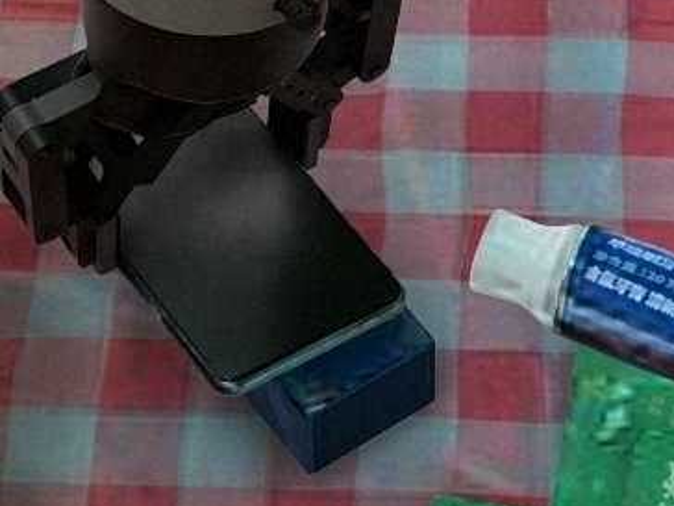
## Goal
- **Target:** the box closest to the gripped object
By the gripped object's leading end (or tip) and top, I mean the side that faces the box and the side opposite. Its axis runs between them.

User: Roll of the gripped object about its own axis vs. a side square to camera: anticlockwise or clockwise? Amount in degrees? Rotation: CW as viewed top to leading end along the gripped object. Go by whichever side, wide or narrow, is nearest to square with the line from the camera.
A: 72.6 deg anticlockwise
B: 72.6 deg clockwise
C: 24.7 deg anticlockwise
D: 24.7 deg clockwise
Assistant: C

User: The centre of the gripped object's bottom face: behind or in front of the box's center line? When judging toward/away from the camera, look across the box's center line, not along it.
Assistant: in front

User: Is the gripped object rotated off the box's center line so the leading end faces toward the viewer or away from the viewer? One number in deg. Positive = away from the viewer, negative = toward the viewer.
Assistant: -1.0

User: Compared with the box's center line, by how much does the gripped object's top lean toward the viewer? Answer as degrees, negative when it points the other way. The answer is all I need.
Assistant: -1.0

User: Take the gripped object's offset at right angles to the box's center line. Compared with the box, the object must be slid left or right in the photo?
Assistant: Right

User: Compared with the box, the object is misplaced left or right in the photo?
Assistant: Left

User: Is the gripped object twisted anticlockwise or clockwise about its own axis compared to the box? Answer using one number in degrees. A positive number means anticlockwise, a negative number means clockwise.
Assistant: -1.4

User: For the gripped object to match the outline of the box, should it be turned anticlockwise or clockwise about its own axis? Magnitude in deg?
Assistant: anticlockwise, 1.4 deg

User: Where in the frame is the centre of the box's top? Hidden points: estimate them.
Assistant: (248, 226)

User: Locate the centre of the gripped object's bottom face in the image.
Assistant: (196, 203)

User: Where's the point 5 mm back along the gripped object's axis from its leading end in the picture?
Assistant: (195, 194)

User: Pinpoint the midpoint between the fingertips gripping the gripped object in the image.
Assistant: (194, 201)

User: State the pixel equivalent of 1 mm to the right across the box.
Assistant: 2.9

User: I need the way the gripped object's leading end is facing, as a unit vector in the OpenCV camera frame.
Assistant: [-0.02, 0.66, 0.75]

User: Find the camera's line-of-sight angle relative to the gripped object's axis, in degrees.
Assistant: 41.2 deg

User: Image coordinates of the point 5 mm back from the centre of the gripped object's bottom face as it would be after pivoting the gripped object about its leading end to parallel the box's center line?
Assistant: (195, 194)

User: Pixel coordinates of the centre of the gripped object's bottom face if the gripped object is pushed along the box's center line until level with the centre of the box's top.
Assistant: (200, 241)

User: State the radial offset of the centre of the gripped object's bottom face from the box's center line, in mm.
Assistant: 18 mm

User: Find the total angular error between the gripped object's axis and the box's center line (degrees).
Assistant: 1.3 deg
